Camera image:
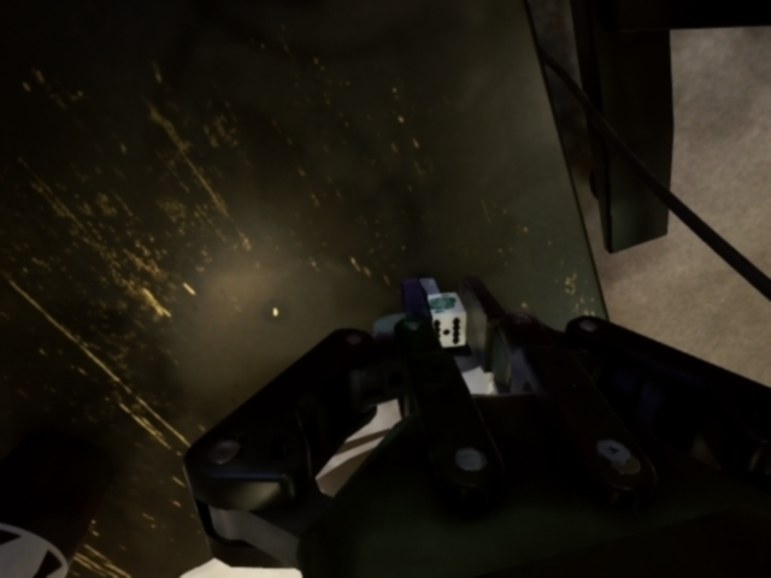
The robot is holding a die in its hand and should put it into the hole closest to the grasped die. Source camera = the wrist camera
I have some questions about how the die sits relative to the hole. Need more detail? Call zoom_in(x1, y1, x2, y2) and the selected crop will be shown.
zoom_in(370, 260, 500, 390)
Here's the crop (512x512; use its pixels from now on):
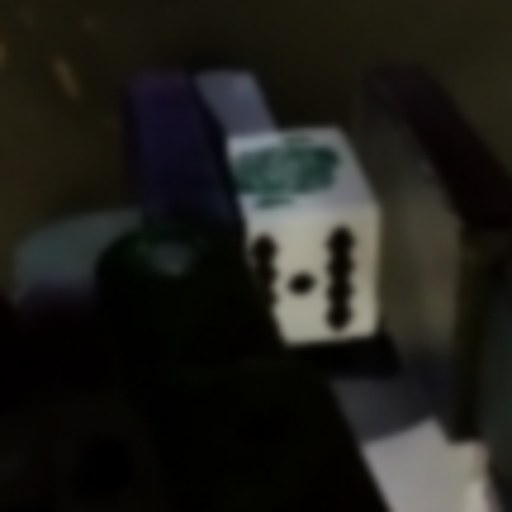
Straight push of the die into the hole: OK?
Not yet. Twist the die 4° clockwise, as seen from its tail end. Then push it straight in.
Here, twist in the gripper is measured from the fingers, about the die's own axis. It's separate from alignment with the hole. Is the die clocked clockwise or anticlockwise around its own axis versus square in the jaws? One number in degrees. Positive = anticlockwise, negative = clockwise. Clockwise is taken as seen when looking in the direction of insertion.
+3
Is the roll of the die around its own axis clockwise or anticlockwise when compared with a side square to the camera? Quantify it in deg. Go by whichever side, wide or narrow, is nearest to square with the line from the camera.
anticlockwise, 14°
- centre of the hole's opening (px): [285, 319]
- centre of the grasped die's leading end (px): [283, 299]
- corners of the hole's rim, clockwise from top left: [194, 274], [351, 267], [384, 367], [213, 375]
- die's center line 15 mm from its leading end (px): [286, 178]
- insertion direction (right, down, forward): [0.02, 0.86, 0.51]
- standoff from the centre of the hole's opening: 2.4 mm
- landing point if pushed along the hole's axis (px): [282, 318]
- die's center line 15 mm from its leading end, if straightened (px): [289, 177]
